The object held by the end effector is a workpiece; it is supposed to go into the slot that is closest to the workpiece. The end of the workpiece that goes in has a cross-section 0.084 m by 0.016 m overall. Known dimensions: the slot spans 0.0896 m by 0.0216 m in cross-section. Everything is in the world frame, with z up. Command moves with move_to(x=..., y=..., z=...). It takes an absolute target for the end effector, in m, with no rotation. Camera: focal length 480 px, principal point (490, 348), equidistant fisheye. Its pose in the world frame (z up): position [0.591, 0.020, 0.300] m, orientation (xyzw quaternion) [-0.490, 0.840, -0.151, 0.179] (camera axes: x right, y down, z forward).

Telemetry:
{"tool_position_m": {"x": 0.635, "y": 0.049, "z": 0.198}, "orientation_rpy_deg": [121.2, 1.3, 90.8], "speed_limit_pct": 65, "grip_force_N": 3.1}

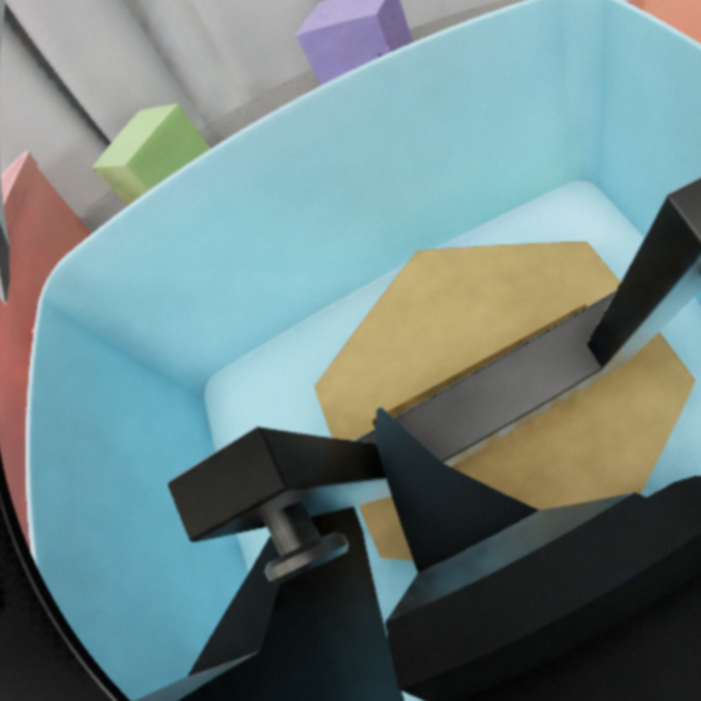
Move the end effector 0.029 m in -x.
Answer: move_to(x=0.606, y=0.049, z=0.198)

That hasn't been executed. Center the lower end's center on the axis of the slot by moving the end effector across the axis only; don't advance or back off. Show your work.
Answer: Now at {"x": 0.635, "y": 0.049, "z": 0.198}
Move by {"x": 0.013, "y": -0.002, "z": 0.000}
x: 0.635 + 0.013 = 0.648
y: 0.049 - 0.002 = 0.047
z: 0.198 + 0.000 = 0.198
Answer: move_to(x=0.648, y=0.047, z=0.198)
